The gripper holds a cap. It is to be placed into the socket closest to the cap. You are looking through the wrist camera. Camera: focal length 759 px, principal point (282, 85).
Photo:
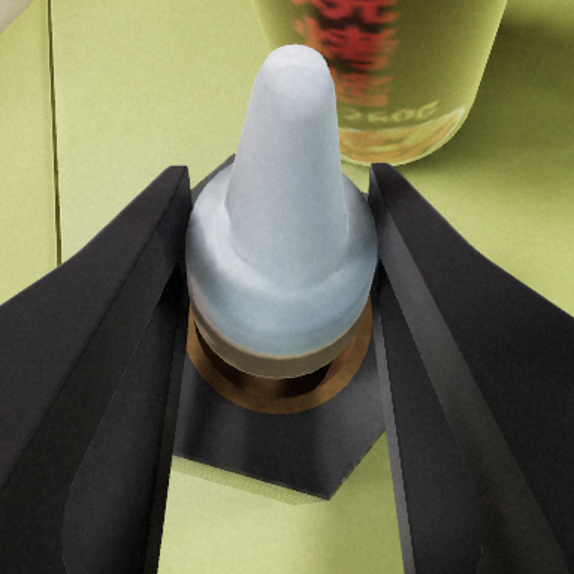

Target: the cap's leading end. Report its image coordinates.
(277, 289)

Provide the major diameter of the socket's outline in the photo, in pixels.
172 px

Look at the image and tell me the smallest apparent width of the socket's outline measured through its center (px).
163 px

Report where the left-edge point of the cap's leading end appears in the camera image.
(189, 289)

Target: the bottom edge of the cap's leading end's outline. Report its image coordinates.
(277, 380)

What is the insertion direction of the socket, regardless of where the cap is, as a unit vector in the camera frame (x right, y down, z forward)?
[-0.17, 0.50, 0.85]

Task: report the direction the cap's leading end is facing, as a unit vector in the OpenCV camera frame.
[-0.04, 0.58, 0.81]

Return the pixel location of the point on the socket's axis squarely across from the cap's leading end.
(288, 291)

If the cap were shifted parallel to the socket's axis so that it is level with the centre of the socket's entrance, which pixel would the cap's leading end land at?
(267, 305)

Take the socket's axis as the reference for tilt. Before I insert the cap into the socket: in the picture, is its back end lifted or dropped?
Lifted

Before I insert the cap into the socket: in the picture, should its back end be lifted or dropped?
Dropped

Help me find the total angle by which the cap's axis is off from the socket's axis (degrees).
9°

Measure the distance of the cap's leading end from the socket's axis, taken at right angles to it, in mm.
1.8 mm
